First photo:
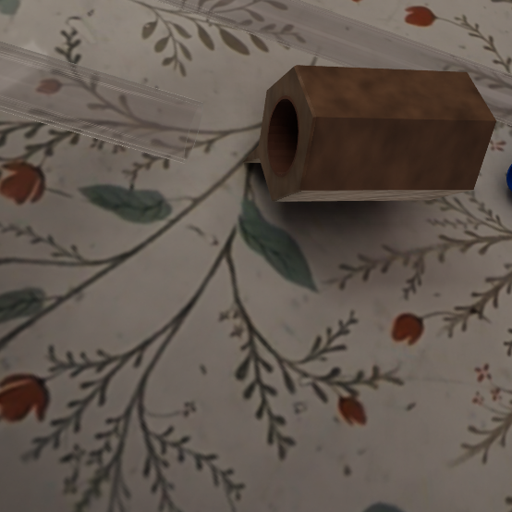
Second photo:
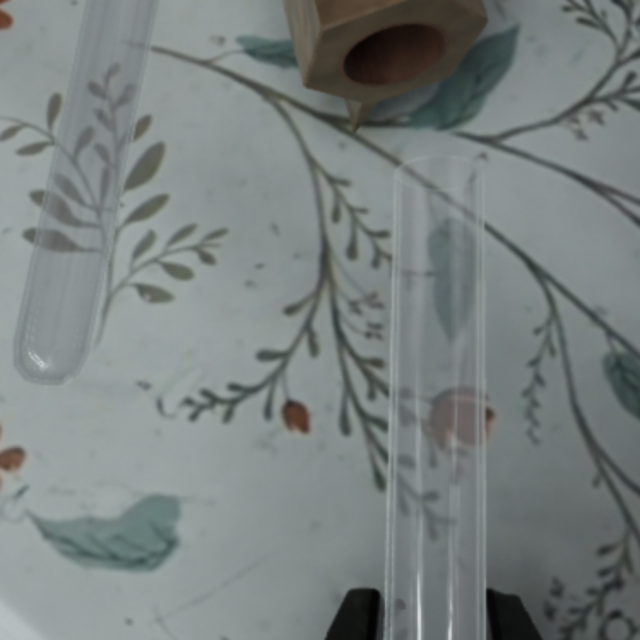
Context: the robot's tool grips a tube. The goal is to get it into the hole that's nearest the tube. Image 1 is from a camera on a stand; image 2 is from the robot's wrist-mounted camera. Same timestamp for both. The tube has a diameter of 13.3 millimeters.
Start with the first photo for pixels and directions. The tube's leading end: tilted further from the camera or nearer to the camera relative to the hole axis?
nearer

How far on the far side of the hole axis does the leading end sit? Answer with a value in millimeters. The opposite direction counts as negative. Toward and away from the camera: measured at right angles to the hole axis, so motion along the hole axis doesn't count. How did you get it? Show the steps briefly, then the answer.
The first photo: leading end at [192, 133], hole at [282, 136]
The second photo: leading end at [439, 174], hole at [394, 56]
Let g be the gap along the axis, d the offset away from the first photo's camera, and s the offset downward in the first photo
s ≈ -0.5 mm
In the first photo it looks 18.8 mm out along the axis: 0.92 g + 0.4 d = 18.8
In the second photo it looks 1.8 mm across the axis (right is positive): -0.65 d + 0.76 s = 1.8
Solving: g = 21.9 mm, d = -3.4 mm
=> -3.4

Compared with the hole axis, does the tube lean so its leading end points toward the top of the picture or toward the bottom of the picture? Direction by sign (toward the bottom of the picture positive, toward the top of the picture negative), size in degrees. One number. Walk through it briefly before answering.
Leading end at [192, 133]
30 mm back along its center line: [55, 92]
If it were straight, that would be at [50, 130]
The difference has a component of 38.8 px toward the top of the picture
At about 5.04 px/mm, that's 38.8 / 5.04 = 7.7 mm
Its tail end leans asin(7.7 / 30) = 15° that way, so its leading end points toward the bottom of the picture
=> 15
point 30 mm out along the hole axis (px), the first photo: [153, 135]
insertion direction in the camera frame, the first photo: [0.98, -0.03, 0.20]
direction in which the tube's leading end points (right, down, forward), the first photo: [0.96, 0.24, 0.16]
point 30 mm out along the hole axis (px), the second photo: [442, 232]
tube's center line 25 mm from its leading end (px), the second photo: [437, 338]
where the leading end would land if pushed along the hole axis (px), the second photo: [402, 43]
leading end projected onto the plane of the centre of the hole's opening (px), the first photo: [288, 134]

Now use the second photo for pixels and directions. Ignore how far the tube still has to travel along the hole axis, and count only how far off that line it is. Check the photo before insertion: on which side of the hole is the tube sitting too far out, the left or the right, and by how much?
The right, 1.9 mm

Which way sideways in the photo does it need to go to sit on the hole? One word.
left

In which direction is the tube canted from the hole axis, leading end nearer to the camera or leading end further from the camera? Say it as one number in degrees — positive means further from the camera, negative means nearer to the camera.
6
